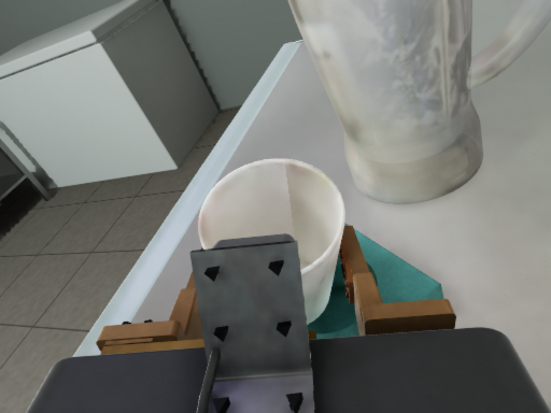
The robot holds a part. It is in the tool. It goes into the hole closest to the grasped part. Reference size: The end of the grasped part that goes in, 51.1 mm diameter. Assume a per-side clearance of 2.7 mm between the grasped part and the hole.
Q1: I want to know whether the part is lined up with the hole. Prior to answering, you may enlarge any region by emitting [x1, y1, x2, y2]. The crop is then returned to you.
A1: [160, 70, 470, 380]
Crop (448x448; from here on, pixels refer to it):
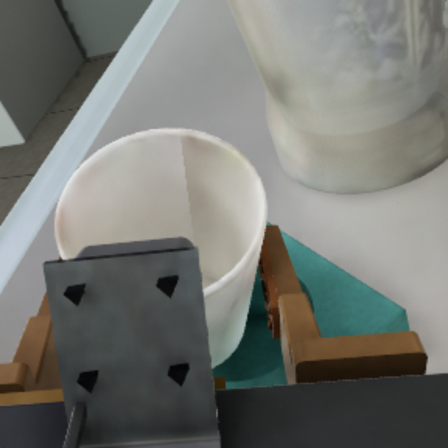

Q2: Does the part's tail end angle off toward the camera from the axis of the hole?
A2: Yes
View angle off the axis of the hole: 42 deg

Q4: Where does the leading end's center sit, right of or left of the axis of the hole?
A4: Left
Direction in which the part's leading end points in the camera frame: [0.14, 0.57, 0.81]
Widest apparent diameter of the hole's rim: 145 px
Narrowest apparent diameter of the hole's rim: 112 px
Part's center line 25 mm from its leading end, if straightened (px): (164, 275)

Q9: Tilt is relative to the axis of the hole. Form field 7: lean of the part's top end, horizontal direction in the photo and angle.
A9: Right, 7°

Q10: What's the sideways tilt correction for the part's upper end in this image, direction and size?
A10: Left, 7°
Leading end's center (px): (188, 318)
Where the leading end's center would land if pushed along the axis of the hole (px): (196, 333)
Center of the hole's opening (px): (240, 318)
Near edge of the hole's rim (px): (270, 372)
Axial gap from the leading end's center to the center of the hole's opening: 9.5 mm
